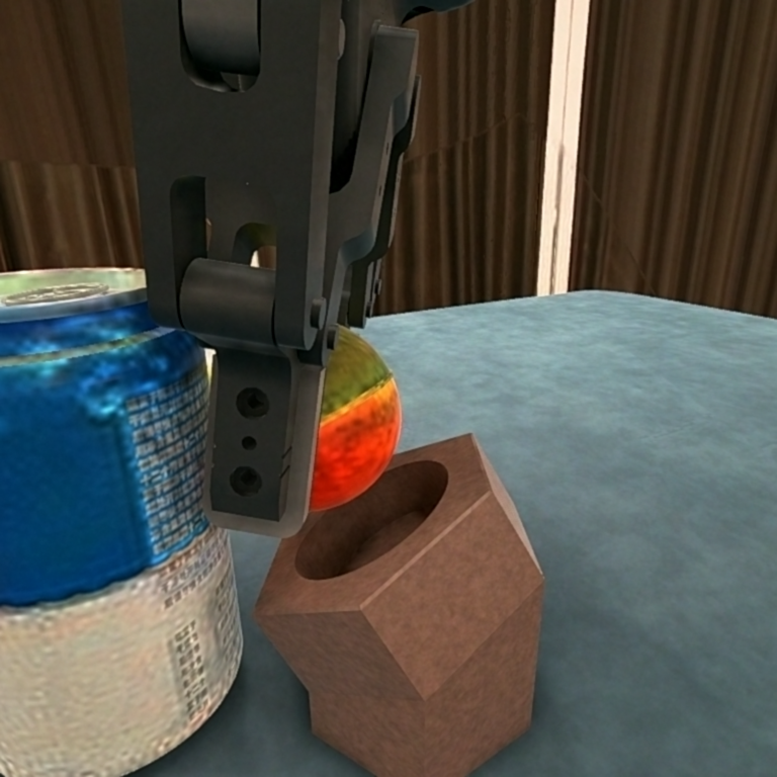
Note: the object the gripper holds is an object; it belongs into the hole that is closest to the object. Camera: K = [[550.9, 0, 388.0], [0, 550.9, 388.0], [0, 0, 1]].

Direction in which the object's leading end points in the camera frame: [0.44, 0.88, 0.15]

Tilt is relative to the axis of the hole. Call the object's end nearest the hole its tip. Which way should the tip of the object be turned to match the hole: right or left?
Right

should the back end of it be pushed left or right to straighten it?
left
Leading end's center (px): (349, 495)
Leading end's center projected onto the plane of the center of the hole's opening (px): (360, 511)
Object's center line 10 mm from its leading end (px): (332, 463)

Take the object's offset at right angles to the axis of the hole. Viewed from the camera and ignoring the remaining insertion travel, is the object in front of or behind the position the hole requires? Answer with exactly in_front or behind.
behind

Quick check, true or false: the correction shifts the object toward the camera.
True
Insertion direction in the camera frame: [0.51, 0.83, 0.22]
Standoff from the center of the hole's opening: 5.2 mm
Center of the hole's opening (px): (370, 514)

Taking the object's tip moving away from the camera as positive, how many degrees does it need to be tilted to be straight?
3°

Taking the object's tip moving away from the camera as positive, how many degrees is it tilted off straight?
-3°
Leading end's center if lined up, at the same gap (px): (359, 498)
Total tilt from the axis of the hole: 6°
